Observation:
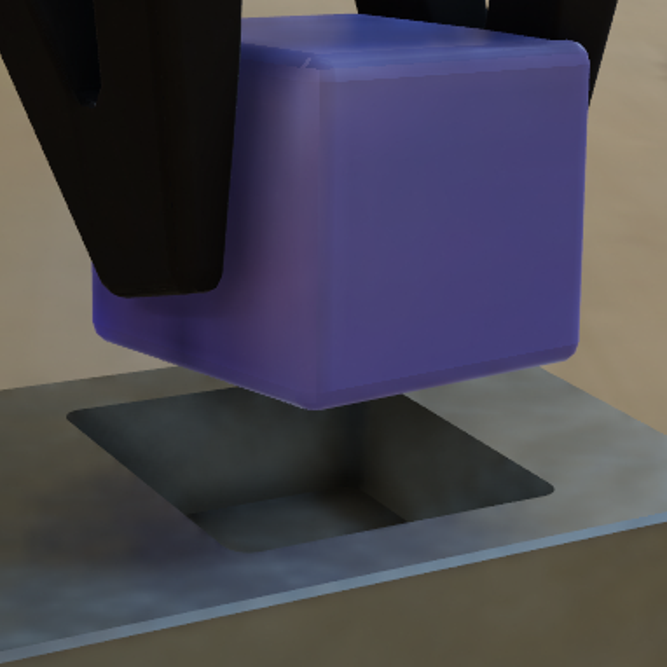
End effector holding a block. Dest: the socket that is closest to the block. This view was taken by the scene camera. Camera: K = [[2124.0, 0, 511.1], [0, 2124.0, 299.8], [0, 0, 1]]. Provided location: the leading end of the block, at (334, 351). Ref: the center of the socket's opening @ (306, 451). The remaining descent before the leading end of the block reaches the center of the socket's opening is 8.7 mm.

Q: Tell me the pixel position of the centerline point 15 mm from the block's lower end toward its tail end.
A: (336, 170)

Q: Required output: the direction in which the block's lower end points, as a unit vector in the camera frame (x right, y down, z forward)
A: [-0.03, 0.98, 0.21]

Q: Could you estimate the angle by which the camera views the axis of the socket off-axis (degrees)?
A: 68

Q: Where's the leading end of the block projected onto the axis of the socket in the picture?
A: (312, 353)

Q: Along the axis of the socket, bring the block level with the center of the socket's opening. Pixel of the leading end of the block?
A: (327, 449)

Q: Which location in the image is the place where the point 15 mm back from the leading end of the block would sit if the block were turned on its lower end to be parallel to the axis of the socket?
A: (345, 174)

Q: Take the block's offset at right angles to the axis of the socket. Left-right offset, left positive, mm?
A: -1.8 mm

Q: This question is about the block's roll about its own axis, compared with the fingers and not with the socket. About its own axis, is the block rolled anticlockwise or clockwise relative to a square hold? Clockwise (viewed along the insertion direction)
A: Anticlockwise

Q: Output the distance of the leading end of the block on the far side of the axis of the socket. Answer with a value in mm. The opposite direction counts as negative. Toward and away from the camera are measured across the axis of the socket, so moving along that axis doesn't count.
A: +0.6

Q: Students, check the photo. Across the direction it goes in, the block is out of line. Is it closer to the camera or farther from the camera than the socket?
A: Farther

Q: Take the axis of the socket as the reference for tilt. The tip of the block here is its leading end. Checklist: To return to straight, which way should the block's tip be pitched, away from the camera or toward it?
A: The tip should be pitched 5° away from the camera.

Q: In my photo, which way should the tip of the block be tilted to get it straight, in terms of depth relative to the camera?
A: Away from the camera

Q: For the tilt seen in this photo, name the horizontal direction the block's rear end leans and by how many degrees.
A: Left, 3°

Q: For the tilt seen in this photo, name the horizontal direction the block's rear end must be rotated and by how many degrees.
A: Right, 3°

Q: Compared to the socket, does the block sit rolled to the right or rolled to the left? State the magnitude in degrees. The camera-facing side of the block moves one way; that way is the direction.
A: 8° right
